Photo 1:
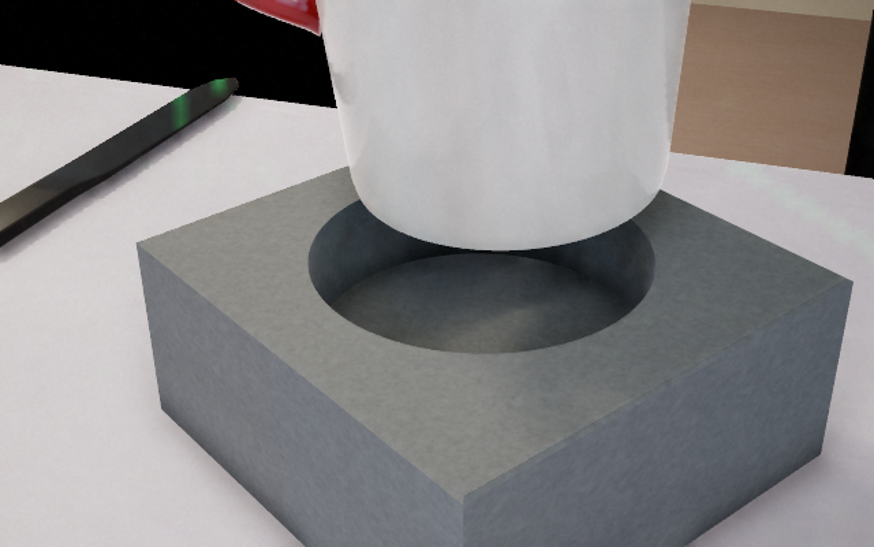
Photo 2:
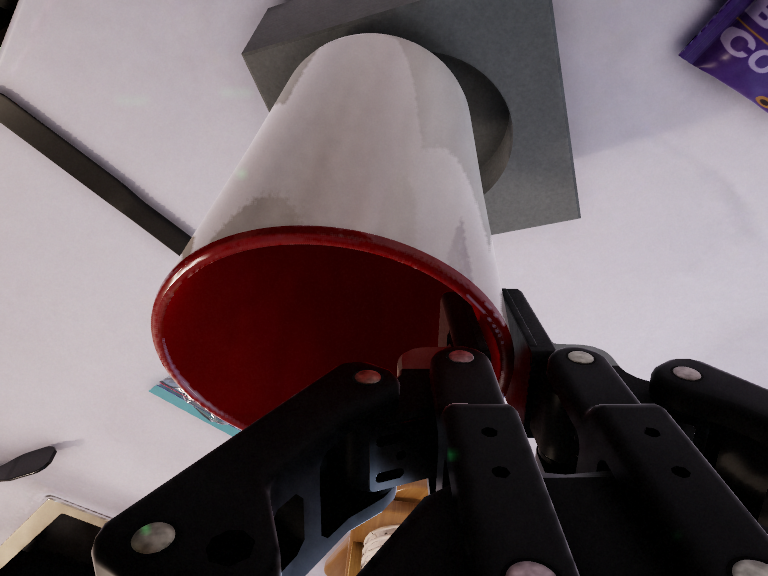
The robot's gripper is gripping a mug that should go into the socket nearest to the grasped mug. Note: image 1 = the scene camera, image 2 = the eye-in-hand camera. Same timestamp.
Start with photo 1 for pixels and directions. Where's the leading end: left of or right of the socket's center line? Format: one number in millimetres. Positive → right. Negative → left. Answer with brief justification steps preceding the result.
Leading end at [508, 172], socket at [481, 253]
Gap along the axis ≈ 8.9 mm
Pushed straight in, it lands at [507, 208]
Its miss has a component of 25.7 px right
Scale that way ≈ 4.74 px/mm
Offset = 25.7 / 4.74 = 5.4 mm
Answer: 5.4
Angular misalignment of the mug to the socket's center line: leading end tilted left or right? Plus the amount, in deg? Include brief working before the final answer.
Leading end at [508, 172]
30 mm back along its center line: [504, 40]
If it were straight, that would be at [511, 39]
The difference has a component of 7.2 px left
At about 4.98 px/mm, that's 7.2 / 4.98 = 1.4 mm
Its rear end leans asin(1.4 / 30) = 3° that way, so its leading end points right
Answer: right, 3°
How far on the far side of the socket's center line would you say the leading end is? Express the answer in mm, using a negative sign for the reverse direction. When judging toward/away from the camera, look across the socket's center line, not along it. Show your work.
Photo 1: leading end at [508, 172], socket at [481, 253]
Photo 2: leading end at [376, 121], socket at [418, 142]
Let g be the gap along the axis, d the offset away from photo 1's camera, and s the offset to the right in photo 1
s ≈ 5.4 mm
In photo 1 it looks 17.4 mm out along the axis: 0.86 g + 0.51 d - 0.01 s = 17.4
In photo 2 it looks -15.8 mm across the axis (right is positive): -0.93 d + 0.38 s = -15.8
Solving: g = 8.9 mm, d = 19.2 mm
Answer: 19.2
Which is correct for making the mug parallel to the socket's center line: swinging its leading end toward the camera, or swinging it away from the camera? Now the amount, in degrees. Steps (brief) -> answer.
If it were straight, the mug would be seen about 63° from end-on
It's seen about 62° from end-on
Its rear end leans 63 - 62 = 1° toward the camera, so its leading end points away from the camera
Answer: toward, 1°
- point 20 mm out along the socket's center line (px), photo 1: [482, 166]
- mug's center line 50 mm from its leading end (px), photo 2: [359, 211]
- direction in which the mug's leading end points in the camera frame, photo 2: [0.09, -0.73, 0.68]
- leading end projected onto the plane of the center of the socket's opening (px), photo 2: [378, 109]
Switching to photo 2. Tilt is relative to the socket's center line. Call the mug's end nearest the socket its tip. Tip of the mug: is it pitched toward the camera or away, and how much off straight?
Toward, 3°
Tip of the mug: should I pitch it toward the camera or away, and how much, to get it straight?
Away, 3°
